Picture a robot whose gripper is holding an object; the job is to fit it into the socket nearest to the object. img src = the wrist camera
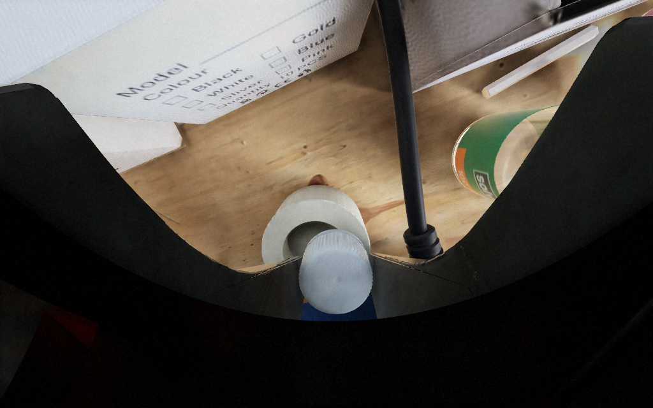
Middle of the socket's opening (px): [315, 252]
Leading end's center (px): [335, 259]
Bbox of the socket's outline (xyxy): [282, 221, 348, 281]
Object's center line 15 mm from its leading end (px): [335, 272]
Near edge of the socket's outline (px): [316, 221]
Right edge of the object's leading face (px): [366, 261]
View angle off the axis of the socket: 27°
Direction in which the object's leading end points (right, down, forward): [0.03, -0.18, 0.98]
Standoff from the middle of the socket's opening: 2 mm
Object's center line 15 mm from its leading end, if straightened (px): [335, 275]
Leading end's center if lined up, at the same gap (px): [315, 254]
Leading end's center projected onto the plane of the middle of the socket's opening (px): [335, 257]
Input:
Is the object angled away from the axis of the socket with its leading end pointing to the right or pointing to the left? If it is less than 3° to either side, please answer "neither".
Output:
neither
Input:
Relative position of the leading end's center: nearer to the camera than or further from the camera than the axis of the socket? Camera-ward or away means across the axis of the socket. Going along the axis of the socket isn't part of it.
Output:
Further
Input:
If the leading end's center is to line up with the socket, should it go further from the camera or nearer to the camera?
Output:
Nearer
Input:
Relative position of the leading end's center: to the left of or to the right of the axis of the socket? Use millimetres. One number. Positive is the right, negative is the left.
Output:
10
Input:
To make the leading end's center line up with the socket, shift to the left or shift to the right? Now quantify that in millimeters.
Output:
Left, 10 mm
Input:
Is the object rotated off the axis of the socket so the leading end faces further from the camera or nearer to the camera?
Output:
Further
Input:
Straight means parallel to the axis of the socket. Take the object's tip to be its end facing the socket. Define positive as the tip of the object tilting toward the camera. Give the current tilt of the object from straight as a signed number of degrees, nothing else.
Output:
-5
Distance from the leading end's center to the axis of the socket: 10 mm
